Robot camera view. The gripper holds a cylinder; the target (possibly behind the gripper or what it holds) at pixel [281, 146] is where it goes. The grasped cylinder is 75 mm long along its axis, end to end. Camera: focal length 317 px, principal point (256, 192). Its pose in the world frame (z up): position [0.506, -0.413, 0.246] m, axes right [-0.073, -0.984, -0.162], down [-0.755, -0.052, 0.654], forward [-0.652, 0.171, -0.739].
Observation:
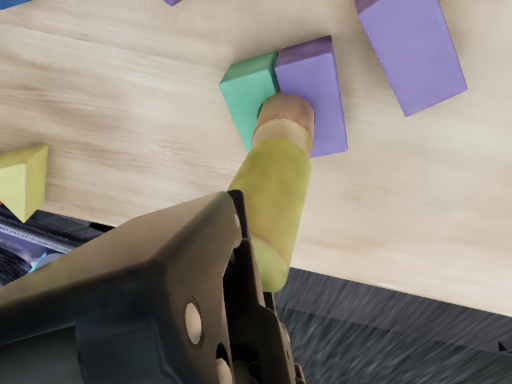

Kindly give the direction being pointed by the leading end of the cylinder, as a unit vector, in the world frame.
[-0.08, -0.10, -0.99]
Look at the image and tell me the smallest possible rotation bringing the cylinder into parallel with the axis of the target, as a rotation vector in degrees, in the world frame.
[6, -5, 0]
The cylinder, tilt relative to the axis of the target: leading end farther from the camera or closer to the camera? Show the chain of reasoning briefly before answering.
If it were straight, the cylinder would be seen about 37° from end-on
It's seen about 34° from end-on
Its tail end leans 37 - 34 = 3° closer to the camera, so its leading end points farther from the camera
=> farther
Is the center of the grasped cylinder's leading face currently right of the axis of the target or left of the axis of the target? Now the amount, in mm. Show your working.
Leading end at (278, 167), target at (281, 146)
Gap along the axis ≈ 24.7 mm
Pushed straight on, it lands at (282, 144)
Its miss has a component of 1.2 px right
Scale that way ≈ 1.57 px/mm
Offset = 1.2 / 1.57 = 0.8 mm
=> 0.8 mm right
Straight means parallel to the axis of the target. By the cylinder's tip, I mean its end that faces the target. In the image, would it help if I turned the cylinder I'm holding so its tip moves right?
No
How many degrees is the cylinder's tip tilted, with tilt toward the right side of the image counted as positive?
7°
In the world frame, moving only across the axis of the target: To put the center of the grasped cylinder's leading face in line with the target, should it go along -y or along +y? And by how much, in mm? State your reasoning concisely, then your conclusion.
Move right ≈ -0.8 mm, along [-0.18, -0.98, 0.00]
Move farther from the camera ≈ 2.1 mm, along [-0.98, 0.18, 0.00]
y: -0.8 × -0.98 + 2.1 × 0.18 = 1.2 mm
=> 1.2 mm +y
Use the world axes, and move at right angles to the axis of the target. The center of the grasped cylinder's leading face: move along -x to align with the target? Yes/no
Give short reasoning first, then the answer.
Move right ≈ -0.8 mm, along [-0.18, -0.98, 0.00]
Move farther from the camera ≈ 2.1 mm, along [-0.98, 0.18, 0.00]
x: -0.8 × -0.18 + 2.1 × -0.98 = -1.9 mm
=> yes
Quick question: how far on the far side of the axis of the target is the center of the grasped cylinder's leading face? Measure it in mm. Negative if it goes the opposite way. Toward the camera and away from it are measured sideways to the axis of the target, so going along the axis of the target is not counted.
-2.1
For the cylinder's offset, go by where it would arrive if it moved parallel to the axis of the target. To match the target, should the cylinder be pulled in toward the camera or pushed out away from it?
Pushed out
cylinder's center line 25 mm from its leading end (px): (268, 192)
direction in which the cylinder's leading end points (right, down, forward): [0.27, -0.58, 0.77]
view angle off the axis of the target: 33°
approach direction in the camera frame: [0.16, -0.65, 0.74]
